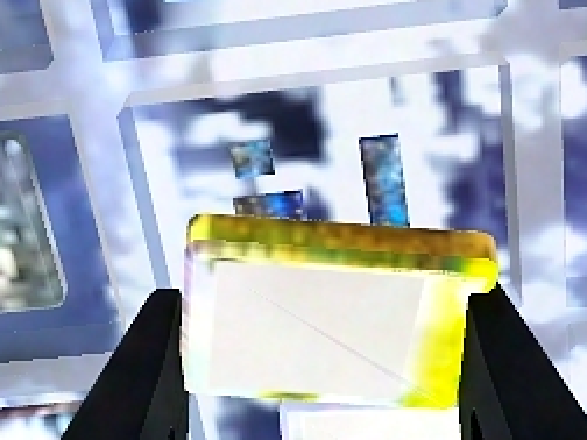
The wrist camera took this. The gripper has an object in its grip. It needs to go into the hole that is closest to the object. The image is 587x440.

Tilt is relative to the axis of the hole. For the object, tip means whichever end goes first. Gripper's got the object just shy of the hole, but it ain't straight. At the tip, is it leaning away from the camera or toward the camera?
Toward
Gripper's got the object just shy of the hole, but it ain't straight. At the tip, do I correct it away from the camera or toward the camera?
Away
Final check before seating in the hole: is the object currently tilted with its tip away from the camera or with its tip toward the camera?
It is tilted with its tip 13° toward the camera.
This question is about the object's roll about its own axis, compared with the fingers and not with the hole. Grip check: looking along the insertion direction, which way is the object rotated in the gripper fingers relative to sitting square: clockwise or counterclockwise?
Clockwise
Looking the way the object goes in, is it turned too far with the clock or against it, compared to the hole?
With it
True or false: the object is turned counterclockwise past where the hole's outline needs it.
False
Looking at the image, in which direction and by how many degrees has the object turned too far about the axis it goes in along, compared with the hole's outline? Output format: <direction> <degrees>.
clockwise 13
